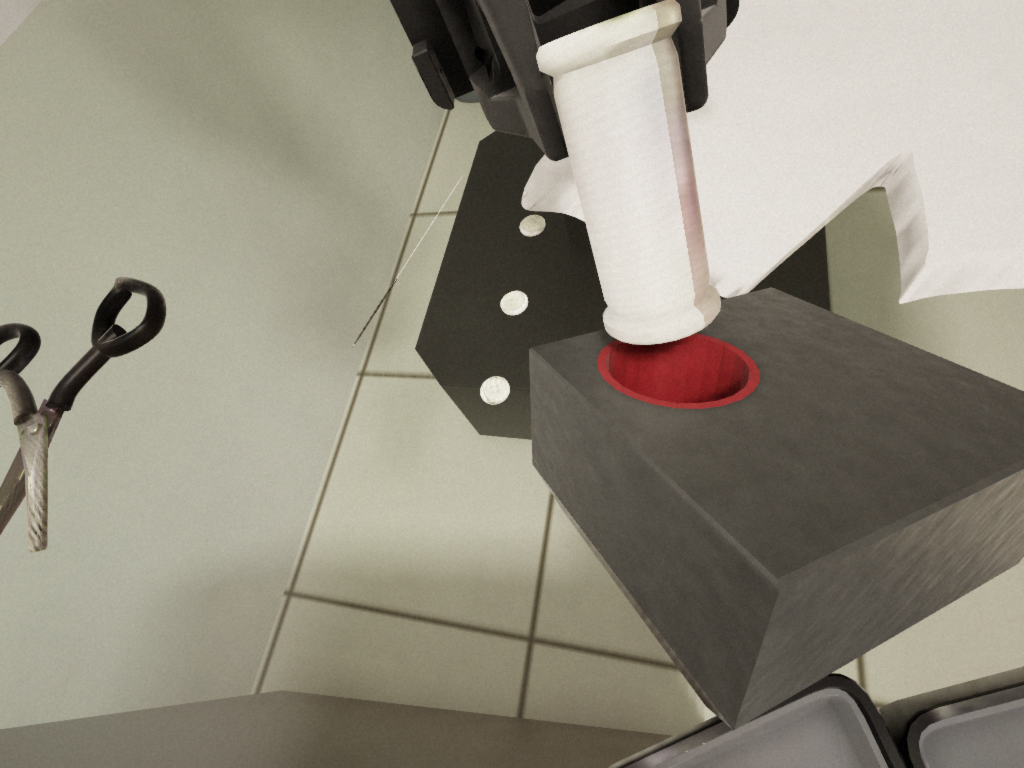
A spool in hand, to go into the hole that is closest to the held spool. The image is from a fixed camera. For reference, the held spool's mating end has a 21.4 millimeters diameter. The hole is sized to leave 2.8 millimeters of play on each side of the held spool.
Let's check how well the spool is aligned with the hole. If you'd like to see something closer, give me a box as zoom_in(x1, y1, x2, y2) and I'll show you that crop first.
zoom_in(440, 0, 970, 530)
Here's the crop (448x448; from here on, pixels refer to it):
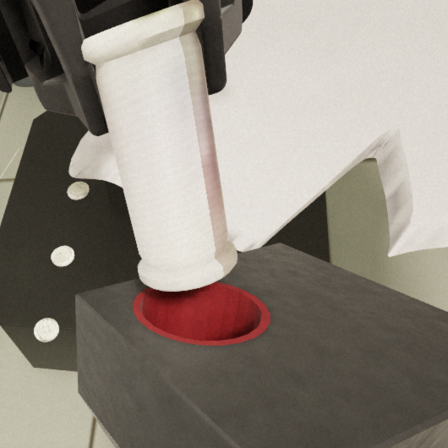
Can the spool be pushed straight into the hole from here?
No. Tilt the spool's tail end 15 degrees right, pivoting on its leading end. Move the spool 3.7 mm right. Then slide it straight in.
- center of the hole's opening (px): [199, 308]
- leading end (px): [187, 269]
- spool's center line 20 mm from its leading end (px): [171, 183]
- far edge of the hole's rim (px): [201, 282]
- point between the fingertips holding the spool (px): [150, 82]
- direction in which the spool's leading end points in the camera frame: [0.29, 0.84, 0.47]
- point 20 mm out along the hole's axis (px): [210, 225]
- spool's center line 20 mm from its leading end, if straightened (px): [197, 179]
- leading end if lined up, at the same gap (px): [204, 272]
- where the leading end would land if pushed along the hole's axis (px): [183, 305]
